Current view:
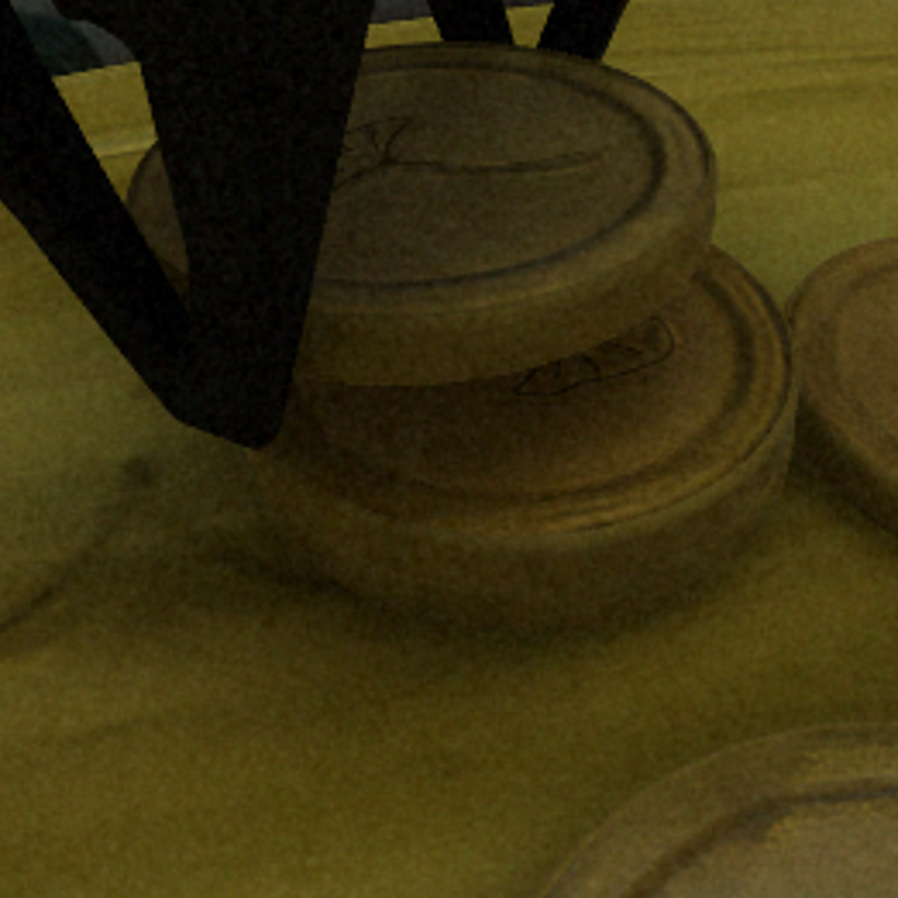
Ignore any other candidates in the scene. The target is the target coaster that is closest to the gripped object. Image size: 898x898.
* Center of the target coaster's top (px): (515, 329)
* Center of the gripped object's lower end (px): (422, 205)
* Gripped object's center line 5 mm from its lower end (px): (420, 173)
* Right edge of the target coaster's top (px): (794, 321)
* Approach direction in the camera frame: [0.02, 0.79, 0.62]
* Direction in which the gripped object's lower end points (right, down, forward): [0.04, 0.78, 0.62]
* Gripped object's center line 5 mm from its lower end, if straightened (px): (420, 173)
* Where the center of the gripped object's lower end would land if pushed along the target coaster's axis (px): (427, 294)

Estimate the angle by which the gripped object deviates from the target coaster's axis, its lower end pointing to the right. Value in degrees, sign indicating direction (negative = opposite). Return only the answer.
1

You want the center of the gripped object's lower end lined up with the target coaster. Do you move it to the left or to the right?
Right

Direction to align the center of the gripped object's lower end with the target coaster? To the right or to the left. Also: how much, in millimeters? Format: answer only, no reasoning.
Right, 12.2 mm

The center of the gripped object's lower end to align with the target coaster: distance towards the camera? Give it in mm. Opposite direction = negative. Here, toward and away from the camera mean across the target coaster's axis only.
9.4
